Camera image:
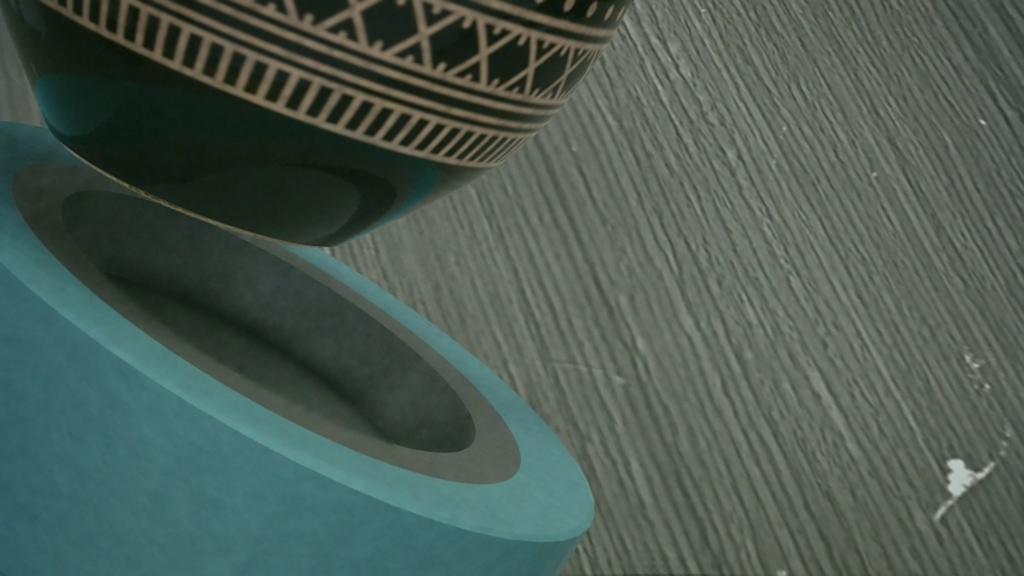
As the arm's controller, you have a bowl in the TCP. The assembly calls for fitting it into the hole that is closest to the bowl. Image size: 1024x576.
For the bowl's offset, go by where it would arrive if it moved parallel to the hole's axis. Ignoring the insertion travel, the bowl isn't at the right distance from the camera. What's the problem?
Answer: It's too close to the camera.
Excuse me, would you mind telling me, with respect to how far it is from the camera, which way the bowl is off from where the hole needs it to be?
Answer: Too near the camera
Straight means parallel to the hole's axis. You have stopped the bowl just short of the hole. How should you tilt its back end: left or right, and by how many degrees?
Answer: Right, 8°
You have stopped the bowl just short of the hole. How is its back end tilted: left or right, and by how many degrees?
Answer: Left, 8°
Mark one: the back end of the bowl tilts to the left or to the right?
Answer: left
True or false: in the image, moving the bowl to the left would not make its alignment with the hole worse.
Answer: False
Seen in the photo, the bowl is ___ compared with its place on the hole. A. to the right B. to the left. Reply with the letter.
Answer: B
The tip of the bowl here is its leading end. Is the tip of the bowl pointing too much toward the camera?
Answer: Yes
